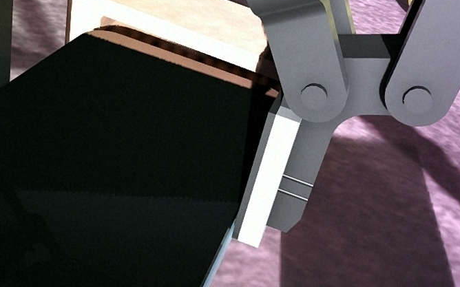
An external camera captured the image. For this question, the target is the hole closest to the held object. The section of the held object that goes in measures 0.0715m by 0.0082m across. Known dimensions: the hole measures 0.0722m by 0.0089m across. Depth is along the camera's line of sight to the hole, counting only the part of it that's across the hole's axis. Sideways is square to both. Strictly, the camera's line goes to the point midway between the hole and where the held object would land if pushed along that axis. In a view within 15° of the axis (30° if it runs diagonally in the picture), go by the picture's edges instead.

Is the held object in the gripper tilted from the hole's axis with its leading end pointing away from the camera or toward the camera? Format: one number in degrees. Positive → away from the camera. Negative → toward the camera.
+3
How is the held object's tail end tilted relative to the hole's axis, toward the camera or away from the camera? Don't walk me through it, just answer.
Toward
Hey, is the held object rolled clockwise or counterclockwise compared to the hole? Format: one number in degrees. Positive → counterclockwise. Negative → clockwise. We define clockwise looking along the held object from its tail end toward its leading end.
+1
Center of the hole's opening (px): (197, 62)
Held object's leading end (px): (191, 69)
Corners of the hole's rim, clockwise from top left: (101, 14), (300, 88), (293, 110), (98, 37)
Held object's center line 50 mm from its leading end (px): (123, 143)
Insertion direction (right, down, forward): [0.26, -0.51, 0.82]
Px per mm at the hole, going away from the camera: 2.4
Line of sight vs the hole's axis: 34 deg
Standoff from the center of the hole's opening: 5.1 mm
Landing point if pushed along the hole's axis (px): (196, 62)
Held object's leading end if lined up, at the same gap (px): (191, 69)
